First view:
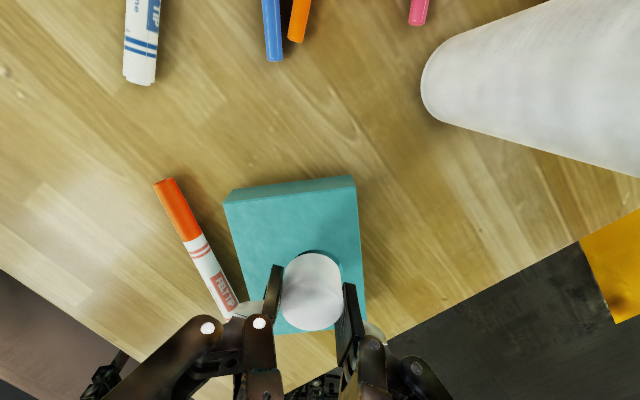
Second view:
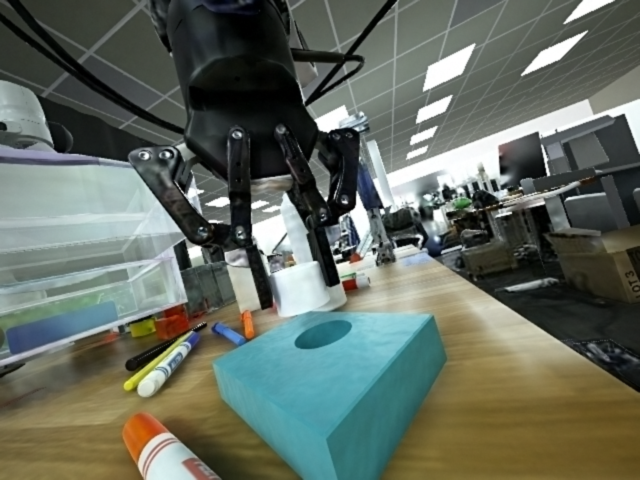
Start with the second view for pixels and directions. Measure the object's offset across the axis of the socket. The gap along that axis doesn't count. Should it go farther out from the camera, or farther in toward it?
Farther in toward the camera, 7.8 mm.

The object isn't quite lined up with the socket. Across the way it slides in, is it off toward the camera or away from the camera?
away

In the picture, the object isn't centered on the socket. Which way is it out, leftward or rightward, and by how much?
Leftward, 6.4 mm

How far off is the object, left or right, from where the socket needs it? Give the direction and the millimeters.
6.4 mm left

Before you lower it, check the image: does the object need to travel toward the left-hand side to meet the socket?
No
